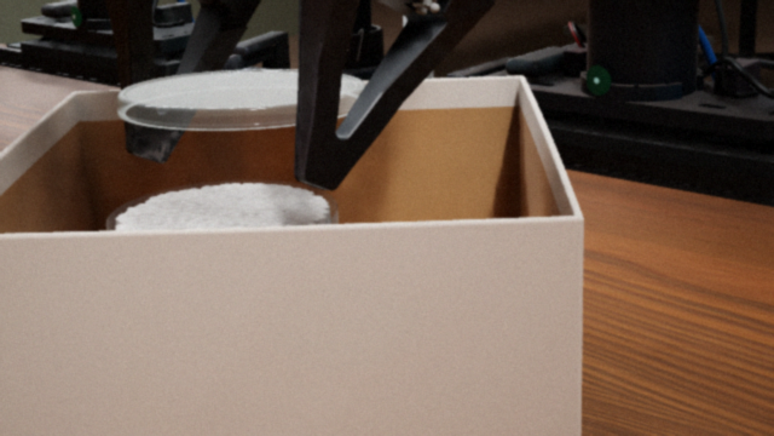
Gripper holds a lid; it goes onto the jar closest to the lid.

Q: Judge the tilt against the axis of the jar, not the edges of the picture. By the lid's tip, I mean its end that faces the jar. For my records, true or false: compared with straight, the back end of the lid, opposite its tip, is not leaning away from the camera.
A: False
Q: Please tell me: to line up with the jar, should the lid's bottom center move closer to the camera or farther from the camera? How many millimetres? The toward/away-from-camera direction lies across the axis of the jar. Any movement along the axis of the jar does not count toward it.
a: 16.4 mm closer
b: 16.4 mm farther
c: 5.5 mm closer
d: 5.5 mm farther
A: c
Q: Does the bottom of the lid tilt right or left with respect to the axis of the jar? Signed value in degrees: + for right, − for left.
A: -1
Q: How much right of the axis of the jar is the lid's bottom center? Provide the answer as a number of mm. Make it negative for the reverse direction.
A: 9.6
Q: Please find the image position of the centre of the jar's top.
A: [222, 212]
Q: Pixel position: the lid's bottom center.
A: [244, 106]
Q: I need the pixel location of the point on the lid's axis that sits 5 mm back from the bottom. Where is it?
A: [243, 91]
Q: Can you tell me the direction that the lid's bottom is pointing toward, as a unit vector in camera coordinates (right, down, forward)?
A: [0.02, 0.97, 0.26]
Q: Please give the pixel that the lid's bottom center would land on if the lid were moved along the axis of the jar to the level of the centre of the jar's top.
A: [251, 205]
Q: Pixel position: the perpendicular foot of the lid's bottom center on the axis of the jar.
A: [214, 112]
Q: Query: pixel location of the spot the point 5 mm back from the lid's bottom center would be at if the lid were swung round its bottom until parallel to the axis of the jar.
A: [242, 91]
